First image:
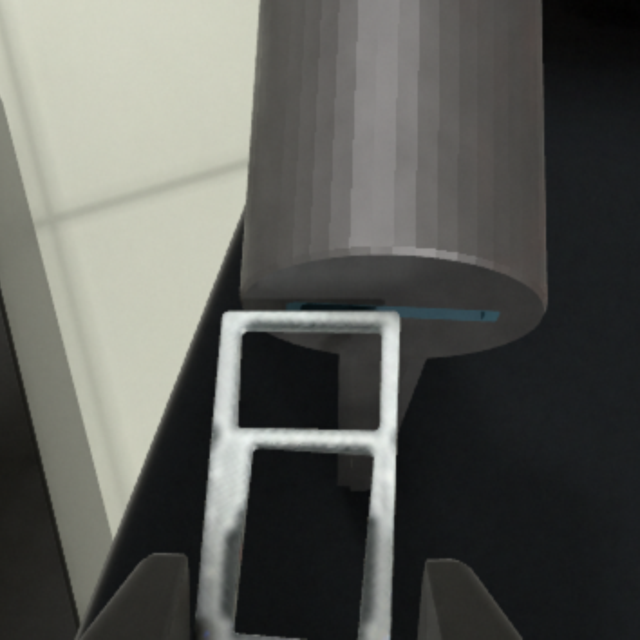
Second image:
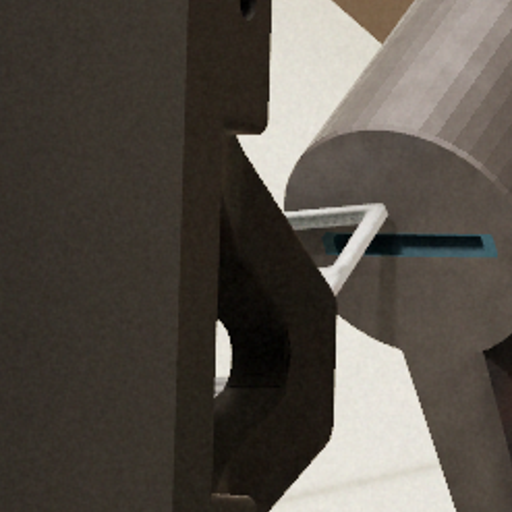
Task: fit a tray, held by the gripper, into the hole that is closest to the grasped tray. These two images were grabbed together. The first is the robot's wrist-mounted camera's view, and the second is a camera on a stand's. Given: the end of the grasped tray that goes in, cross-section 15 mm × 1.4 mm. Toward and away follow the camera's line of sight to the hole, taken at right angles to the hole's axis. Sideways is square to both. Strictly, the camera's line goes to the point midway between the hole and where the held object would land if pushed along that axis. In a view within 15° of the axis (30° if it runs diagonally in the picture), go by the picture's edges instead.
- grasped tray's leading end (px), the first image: [311, 311]
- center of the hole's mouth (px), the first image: [392, 311]
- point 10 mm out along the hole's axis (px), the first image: [389, 424]
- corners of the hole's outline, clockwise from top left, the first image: [300, 302], [485, 311], [482, 320], [300, 312]
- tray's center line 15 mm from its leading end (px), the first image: [302, 492]
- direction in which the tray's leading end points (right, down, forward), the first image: [0.04, -0.93, 0.35]
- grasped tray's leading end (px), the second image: [321, 212]
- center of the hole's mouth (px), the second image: [408, 244]
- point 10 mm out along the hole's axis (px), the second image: [367, 304]
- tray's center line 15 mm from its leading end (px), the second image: [258, 306]
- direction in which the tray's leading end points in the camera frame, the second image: [0.37, -0.60, 0.71]
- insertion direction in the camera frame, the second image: [0.38, -0.57, 0.73]
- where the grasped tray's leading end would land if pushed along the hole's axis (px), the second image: [330, 200]
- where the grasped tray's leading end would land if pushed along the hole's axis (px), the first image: [312, 287]

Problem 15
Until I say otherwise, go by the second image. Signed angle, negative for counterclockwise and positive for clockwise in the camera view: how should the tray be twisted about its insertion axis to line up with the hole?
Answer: 6°

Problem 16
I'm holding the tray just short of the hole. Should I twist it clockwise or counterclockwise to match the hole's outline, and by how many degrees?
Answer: Clockwise, 6 degrees.

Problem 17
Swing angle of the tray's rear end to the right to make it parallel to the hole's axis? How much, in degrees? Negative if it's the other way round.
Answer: -1

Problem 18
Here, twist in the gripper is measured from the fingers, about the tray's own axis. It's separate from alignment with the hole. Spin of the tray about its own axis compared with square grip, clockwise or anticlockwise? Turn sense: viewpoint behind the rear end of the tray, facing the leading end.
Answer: anticlockwise

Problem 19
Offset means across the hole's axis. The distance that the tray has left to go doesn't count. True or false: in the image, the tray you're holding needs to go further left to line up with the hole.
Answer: False

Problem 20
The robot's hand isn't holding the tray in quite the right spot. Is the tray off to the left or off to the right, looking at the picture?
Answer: It's off to the left.

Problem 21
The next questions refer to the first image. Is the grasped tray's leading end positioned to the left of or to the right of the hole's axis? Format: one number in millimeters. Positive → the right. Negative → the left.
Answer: -6.9

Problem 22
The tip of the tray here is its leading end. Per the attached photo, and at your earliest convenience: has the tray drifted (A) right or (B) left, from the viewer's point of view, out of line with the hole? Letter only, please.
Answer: B
